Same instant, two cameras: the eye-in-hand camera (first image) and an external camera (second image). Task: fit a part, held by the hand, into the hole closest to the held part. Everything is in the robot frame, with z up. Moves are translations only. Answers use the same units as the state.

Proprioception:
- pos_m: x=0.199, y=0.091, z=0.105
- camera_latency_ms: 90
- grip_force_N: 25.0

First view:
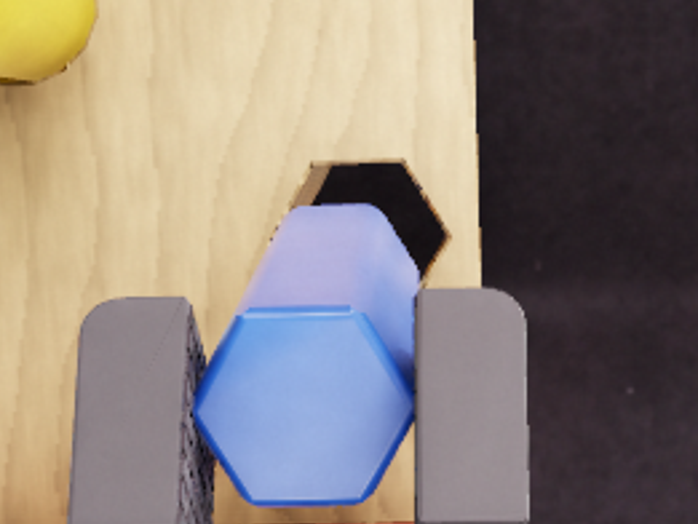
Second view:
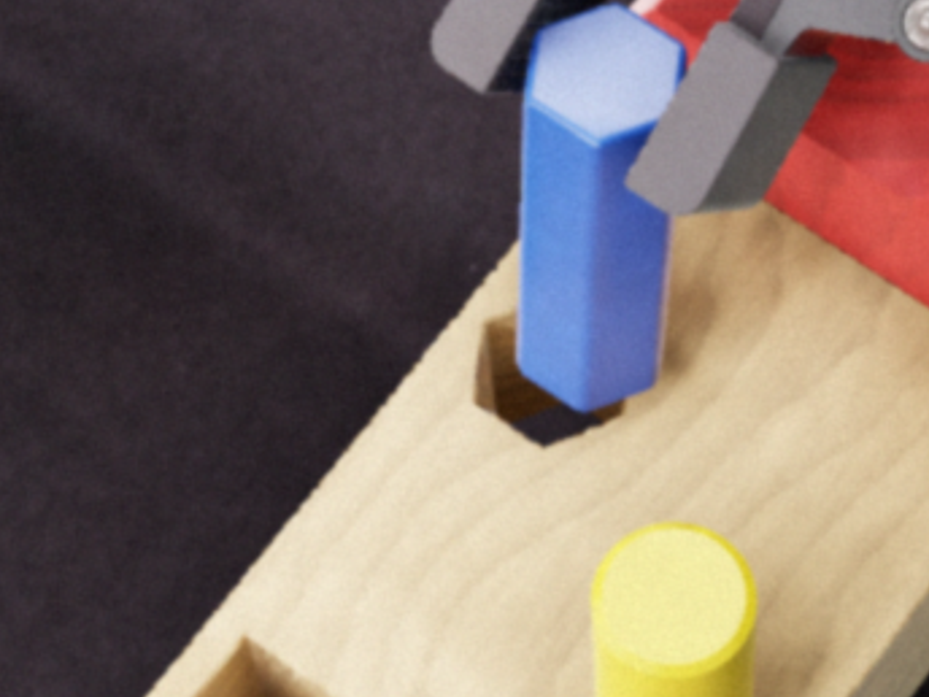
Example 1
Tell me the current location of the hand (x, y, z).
x=0.199, y=0.091, z=0.105
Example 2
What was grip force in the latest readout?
25.0 N
